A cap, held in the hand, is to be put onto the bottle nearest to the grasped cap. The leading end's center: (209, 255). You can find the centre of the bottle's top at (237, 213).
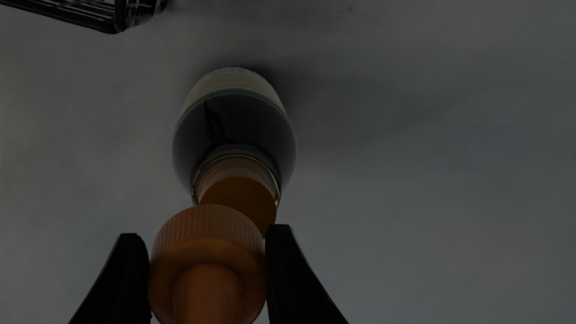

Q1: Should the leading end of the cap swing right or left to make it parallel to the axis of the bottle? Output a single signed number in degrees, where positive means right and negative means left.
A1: 1
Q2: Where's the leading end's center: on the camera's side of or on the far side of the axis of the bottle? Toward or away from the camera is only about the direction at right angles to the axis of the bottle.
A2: far side
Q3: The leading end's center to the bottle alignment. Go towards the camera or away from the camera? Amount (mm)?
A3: towards, 2.8 mm
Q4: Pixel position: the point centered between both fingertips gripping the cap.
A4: (208, 254)
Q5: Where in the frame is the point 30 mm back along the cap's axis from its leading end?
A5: (207, 316)
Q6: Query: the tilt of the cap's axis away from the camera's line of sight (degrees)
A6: 27°
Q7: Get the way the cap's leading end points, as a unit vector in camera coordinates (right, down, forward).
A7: [-0.12, -0.30, 0.95]
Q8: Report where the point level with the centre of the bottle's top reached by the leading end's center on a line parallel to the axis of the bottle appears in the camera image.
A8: (211, 221)
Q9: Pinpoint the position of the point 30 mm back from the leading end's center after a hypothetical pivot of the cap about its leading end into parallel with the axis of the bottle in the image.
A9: (204, 316)
